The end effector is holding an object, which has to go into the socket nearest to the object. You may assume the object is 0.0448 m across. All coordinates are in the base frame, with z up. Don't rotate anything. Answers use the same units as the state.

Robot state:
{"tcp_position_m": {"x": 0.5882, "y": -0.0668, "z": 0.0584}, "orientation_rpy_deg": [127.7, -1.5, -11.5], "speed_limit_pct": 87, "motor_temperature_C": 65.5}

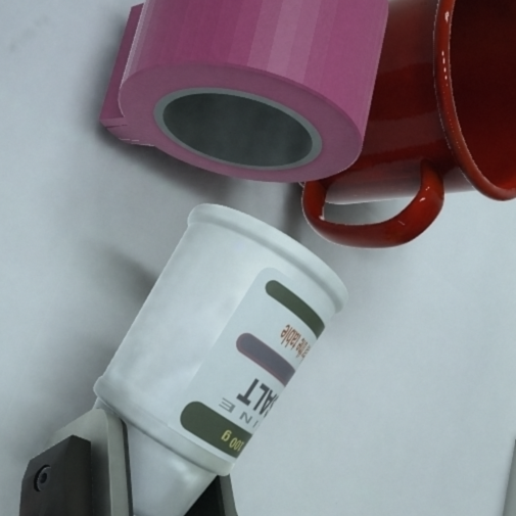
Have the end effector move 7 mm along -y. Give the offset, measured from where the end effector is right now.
{"x": 0.0000, "y": -0.0070, "z": 0.0000}
